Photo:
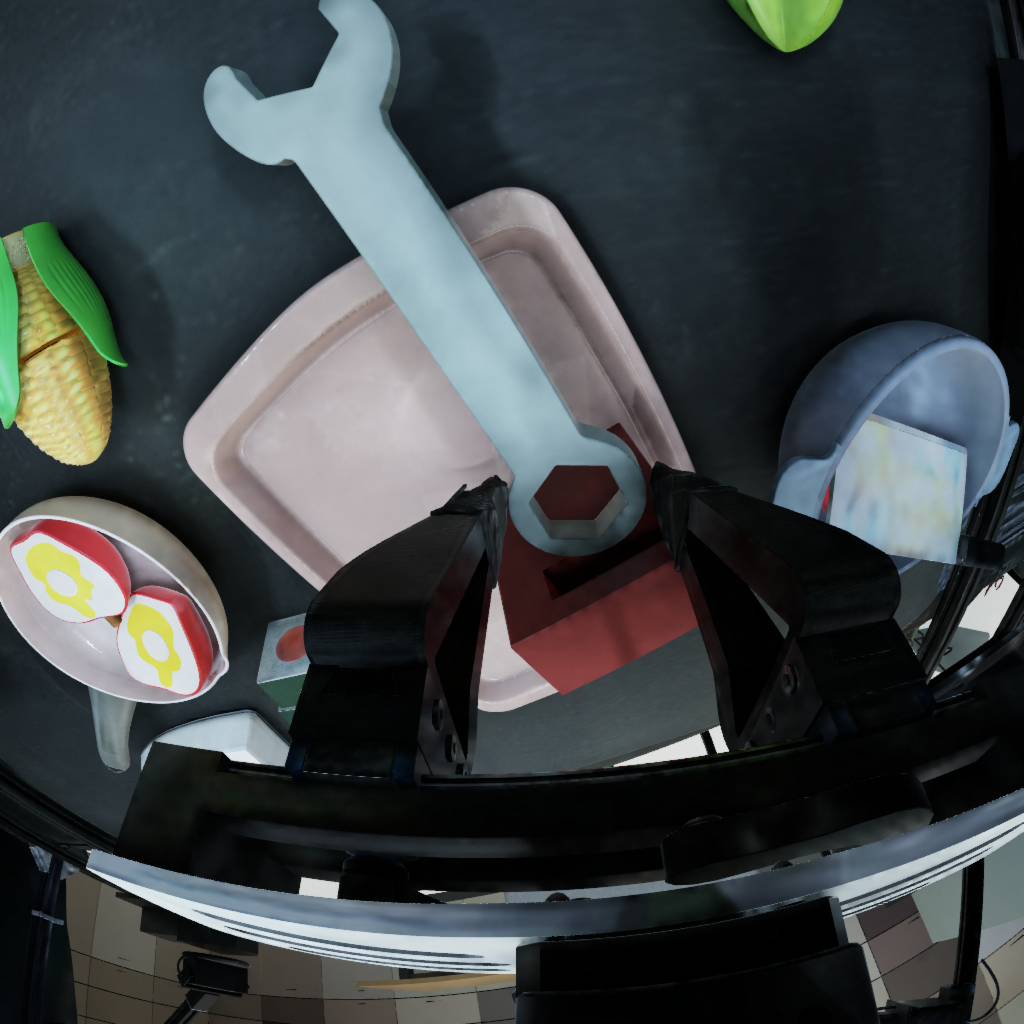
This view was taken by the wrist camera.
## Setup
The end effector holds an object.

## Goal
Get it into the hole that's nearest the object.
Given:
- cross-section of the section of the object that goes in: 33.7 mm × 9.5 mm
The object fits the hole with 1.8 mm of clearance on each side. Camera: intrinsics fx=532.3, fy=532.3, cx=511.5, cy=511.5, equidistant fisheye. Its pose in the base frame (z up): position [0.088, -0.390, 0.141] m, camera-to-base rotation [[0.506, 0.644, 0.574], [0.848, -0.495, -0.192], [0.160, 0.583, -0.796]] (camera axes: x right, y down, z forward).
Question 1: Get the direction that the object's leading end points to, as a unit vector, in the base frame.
[0.99, -0.02, 0.10]

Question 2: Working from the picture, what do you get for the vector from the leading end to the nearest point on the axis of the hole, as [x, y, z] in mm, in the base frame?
[0.0, -2.7, 4.3]

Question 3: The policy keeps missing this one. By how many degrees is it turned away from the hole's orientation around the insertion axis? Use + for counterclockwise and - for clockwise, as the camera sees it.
-6°

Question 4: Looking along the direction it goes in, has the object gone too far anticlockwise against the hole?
No

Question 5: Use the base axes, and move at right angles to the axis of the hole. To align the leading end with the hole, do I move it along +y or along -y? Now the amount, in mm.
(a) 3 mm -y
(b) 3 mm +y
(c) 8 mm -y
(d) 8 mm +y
a

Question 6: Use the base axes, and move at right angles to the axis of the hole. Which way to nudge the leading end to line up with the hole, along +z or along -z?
+z

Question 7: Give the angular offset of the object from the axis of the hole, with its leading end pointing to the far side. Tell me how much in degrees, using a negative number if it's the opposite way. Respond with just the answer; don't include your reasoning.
-6

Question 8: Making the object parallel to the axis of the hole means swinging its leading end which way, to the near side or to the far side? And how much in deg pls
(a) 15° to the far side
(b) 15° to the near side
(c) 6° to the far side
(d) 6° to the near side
c

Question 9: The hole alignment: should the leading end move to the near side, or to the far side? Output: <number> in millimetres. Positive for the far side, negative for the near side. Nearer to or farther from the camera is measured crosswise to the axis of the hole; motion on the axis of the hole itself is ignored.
-4

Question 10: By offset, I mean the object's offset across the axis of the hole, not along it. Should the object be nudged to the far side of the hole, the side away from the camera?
No

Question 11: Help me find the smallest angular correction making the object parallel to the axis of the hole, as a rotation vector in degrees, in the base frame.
[0, 6, 1]
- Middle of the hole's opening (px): (602, 554)
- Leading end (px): (605, 539)
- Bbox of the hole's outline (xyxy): [542, 510, 666, 600]
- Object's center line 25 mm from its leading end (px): (566, 476)
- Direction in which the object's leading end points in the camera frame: [0.51, 0.71, 0.49]

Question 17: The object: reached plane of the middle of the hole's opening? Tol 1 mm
Yes
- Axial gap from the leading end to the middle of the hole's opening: 1 mm
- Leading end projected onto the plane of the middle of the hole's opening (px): (605, 541)
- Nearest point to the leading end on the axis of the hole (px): (601, 553)
